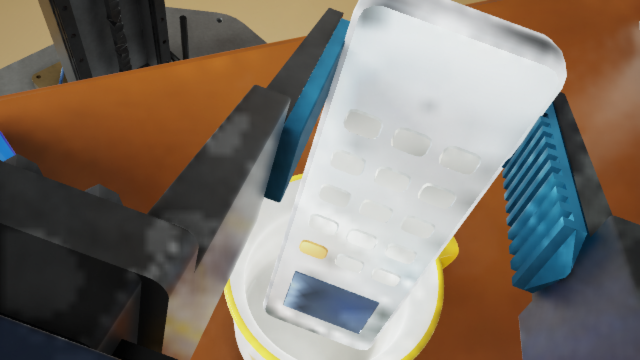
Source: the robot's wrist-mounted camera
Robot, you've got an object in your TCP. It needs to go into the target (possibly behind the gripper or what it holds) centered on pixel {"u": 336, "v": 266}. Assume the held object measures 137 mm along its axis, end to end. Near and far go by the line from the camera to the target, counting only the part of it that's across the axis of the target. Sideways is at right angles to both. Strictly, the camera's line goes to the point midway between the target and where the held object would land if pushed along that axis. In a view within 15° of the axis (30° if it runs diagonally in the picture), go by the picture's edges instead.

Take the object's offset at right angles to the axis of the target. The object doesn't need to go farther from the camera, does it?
Yes, it does.
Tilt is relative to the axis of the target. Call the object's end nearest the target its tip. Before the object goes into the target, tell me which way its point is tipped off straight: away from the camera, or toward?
Toward
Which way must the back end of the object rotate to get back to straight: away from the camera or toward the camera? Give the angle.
Toward the camera, 10°
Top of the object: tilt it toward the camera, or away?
Toward
